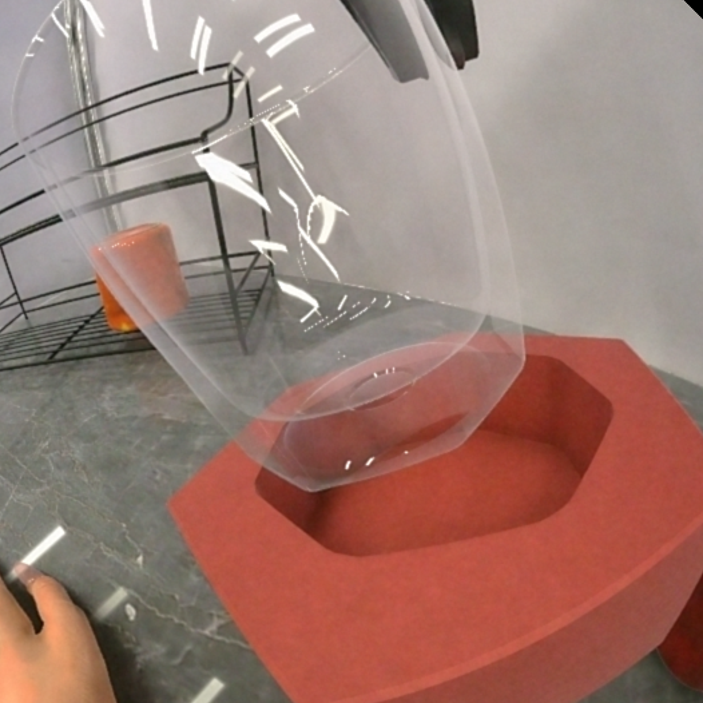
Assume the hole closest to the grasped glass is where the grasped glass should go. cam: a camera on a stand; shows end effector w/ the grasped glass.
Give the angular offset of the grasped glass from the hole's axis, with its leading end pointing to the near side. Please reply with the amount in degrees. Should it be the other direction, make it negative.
-3
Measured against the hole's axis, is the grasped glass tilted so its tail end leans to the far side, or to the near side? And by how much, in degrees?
Near side, 3°
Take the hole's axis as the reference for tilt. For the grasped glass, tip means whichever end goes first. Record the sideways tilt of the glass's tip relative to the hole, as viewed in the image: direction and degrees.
Right, 7°
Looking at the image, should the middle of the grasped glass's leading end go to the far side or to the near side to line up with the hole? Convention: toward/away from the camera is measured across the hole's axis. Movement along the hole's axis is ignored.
Near side
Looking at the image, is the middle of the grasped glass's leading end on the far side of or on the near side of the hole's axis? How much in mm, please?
Far side, 6 mm
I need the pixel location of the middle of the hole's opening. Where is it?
(427, 416)
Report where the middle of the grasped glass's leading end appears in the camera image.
(382, 394)
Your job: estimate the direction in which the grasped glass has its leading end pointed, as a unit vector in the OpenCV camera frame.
[0.43, 0.83, 0.35]
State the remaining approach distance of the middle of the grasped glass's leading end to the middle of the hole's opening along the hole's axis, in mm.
5 mm
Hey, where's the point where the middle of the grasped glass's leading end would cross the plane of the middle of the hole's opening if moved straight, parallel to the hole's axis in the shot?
(387, 414)
